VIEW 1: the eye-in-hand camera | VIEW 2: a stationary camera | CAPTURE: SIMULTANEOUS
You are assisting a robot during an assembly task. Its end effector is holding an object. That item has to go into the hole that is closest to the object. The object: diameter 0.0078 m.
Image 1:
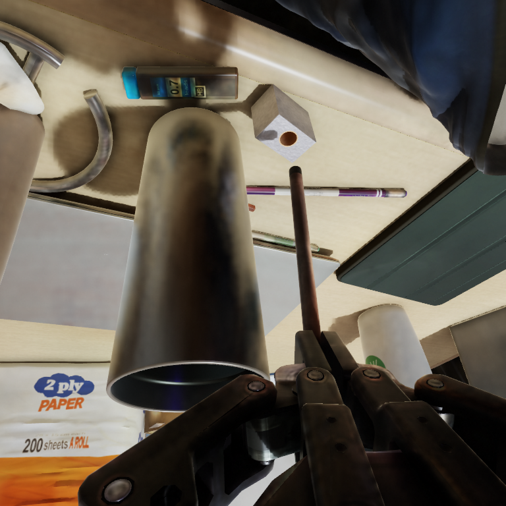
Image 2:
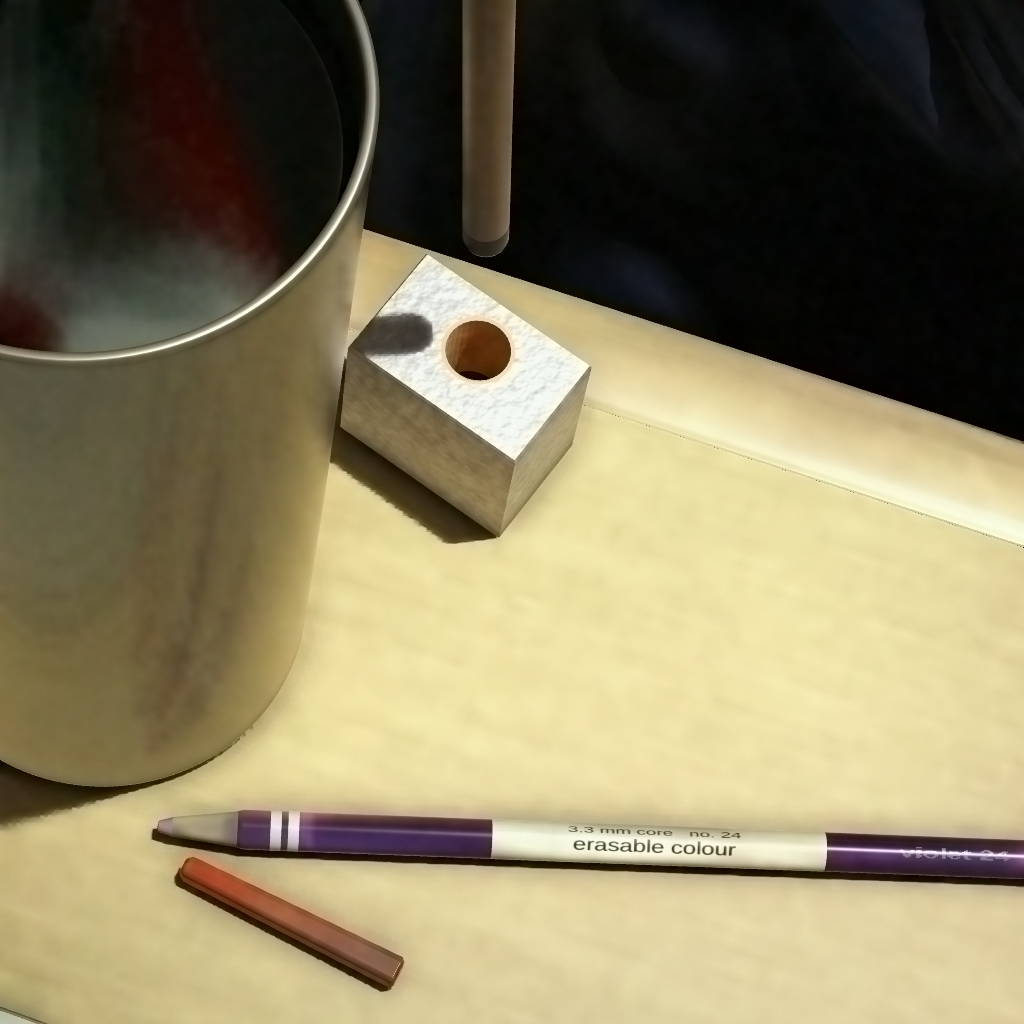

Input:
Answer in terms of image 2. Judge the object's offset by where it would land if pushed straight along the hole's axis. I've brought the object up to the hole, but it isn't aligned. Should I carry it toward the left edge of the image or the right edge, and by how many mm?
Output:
The right edge, 2.0 mm

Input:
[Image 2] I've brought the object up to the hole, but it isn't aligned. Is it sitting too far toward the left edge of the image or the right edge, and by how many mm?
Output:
The left edge, 2.0 mm

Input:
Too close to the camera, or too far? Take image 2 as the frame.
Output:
Too far.

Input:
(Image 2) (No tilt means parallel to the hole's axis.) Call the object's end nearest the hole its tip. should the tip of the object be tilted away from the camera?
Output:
no

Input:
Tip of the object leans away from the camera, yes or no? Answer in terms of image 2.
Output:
Yes

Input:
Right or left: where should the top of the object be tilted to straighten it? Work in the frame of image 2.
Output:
right

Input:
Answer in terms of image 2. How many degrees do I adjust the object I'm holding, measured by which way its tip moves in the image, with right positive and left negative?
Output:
-3.9°

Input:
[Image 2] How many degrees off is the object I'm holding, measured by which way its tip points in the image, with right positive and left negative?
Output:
3.9°
